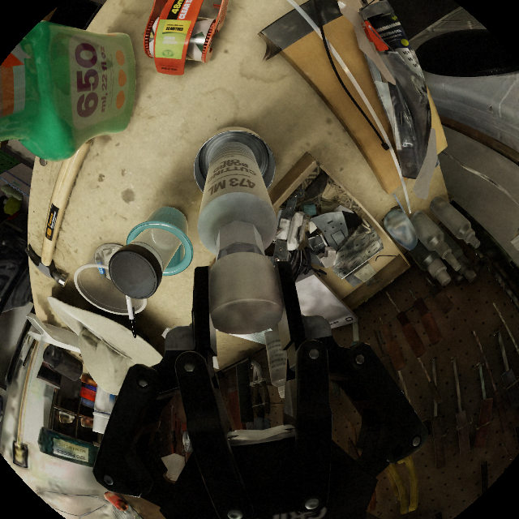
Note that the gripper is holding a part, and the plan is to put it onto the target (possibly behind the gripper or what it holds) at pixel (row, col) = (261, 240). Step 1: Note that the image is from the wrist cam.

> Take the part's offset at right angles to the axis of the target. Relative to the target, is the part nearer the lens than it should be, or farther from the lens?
Nearer
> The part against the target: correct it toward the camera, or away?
away
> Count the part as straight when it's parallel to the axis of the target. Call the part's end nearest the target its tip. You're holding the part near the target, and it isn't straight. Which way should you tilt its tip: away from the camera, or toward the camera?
away
